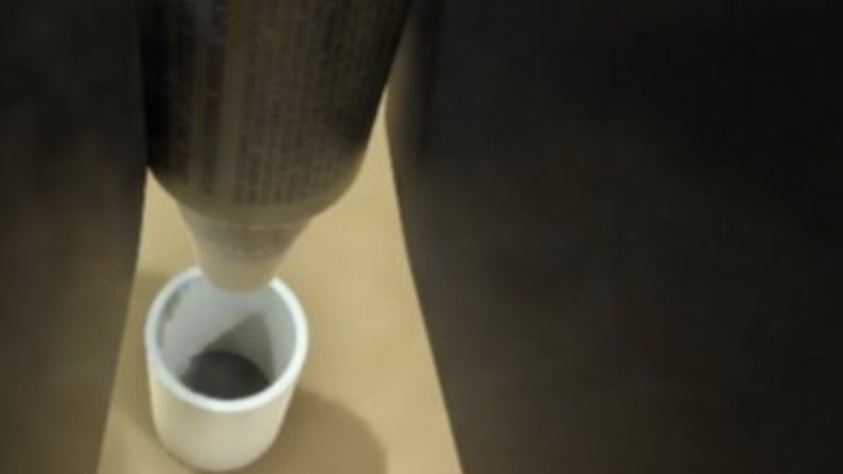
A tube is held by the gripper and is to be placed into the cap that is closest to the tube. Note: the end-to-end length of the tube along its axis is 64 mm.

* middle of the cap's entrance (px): x=227, y=333
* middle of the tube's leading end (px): x=238, y=260
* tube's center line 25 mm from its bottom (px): x=266, y=46
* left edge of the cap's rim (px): x=157, y=323
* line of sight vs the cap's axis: 25 degrees
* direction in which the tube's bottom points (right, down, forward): [-0.09, 0.64, 0.77]
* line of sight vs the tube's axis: 33 degrees
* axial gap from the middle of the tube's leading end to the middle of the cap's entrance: 17.2 mm
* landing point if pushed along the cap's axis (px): x=225, y=348
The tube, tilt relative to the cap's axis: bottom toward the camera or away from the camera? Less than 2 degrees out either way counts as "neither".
toward
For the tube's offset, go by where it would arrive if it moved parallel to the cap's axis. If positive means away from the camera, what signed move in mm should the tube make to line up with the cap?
+1.6 mm
